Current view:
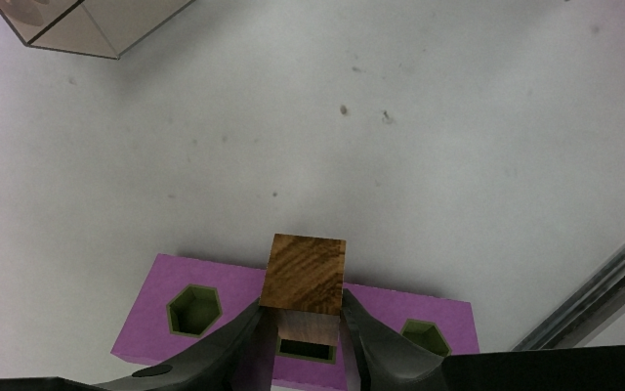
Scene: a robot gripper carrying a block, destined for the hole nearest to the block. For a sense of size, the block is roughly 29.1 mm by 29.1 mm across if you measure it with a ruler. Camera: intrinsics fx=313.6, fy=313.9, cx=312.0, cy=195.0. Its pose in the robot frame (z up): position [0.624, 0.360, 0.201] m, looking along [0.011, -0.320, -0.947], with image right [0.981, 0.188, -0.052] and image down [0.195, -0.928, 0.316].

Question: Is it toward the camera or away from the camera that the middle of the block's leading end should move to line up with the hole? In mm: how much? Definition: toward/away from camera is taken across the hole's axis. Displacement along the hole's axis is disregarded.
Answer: Toward, 0.2 mm
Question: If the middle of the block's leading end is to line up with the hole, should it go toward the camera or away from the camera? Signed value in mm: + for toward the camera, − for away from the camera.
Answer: 0.2
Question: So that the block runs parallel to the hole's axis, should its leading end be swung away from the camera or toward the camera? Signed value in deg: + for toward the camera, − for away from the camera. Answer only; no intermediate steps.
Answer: 5
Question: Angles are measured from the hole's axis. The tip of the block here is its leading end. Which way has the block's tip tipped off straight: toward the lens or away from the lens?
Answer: Away from the lens, by 5°.
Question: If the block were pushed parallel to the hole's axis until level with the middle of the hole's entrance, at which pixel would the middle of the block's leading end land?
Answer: (308, 327)
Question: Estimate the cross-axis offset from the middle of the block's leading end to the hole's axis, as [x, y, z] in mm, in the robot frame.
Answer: [0.3, -0.1, 0.2]
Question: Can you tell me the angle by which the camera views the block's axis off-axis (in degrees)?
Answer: 15 degrees
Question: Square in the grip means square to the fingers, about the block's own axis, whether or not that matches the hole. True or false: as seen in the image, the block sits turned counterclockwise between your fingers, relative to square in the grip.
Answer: False
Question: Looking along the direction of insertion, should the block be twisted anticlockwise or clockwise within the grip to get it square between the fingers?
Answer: anticlockwise
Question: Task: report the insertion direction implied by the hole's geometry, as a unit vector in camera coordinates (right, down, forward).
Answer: [-0.09, 0.61, 0.78]
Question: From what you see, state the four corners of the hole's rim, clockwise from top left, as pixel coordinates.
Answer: (287, 298), (336, 306), (332, 360), (278, 351)
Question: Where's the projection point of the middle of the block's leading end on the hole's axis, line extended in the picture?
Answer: (313, 313)
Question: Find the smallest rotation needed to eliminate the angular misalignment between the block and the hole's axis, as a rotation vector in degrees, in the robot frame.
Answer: [-4, 4, -7]
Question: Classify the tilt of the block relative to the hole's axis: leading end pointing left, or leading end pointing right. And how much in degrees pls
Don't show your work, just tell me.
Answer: Right, 7 degrees
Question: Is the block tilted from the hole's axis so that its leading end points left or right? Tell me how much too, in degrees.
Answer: Right, 7 degrees
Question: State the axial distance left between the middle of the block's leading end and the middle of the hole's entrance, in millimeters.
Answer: 26.8 mm
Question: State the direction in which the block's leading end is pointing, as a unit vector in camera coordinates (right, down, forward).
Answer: [0.05, 0.57, 0.82]
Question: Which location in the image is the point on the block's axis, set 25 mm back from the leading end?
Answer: (309, 298)
